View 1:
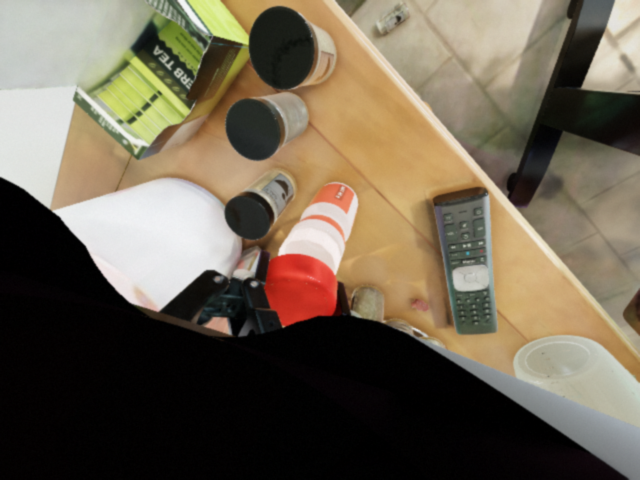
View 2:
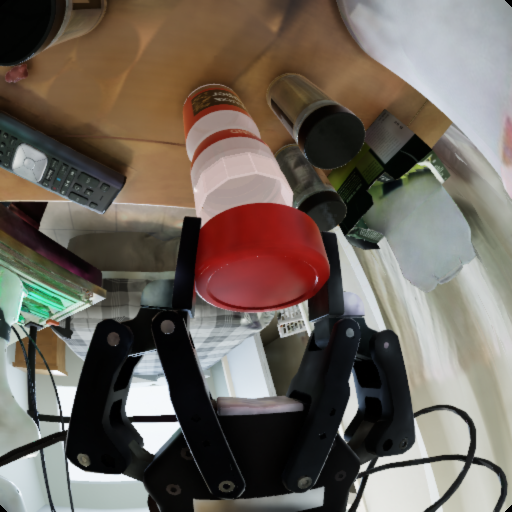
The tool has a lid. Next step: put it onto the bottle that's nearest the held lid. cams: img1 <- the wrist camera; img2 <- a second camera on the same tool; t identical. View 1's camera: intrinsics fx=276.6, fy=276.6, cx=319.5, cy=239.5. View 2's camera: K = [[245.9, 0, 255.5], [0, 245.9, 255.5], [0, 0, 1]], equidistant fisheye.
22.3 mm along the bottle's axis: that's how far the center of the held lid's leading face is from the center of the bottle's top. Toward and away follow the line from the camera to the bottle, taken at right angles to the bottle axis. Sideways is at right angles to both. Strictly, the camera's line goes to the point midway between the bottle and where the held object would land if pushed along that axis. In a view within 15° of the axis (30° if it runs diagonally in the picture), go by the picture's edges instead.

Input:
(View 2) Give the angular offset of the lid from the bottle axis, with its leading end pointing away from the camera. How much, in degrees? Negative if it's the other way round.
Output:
5
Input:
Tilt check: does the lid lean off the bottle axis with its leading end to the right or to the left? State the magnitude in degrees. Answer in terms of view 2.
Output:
Right, 9°
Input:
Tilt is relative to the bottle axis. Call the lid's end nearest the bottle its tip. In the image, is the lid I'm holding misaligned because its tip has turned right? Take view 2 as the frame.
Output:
Yes
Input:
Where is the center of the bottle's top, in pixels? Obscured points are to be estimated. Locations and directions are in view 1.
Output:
(306, 264)
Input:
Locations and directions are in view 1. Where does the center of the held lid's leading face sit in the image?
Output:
(298, 282)
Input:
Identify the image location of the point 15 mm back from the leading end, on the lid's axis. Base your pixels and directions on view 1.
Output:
(295, 299)
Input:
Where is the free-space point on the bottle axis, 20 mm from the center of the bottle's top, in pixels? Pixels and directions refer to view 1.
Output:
(299, 281)
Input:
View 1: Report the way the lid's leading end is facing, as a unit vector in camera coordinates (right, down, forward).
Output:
[0.08, -0.60, 0.80]
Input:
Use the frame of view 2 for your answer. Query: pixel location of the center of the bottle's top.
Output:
(246, 211)
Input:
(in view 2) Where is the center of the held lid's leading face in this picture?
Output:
(258, 248)
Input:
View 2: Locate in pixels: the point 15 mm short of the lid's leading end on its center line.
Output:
(261, 278)
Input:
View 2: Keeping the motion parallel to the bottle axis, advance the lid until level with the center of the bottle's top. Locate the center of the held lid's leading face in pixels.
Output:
(246, 211)
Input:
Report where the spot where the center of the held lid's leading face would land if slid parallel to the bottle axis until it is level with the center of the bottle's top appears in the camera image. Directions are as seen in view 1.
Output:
(306, 264)
